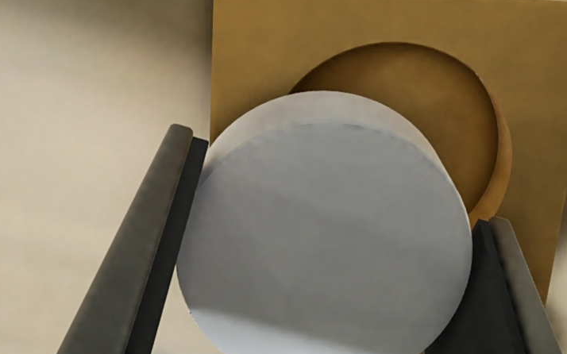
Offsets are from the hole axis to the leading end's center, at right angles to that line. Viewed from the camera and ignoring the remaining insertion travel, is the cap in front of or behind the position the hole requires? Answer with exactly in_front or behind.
behind

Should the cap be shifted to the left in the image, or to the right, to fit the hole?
It should be shifted to the right.
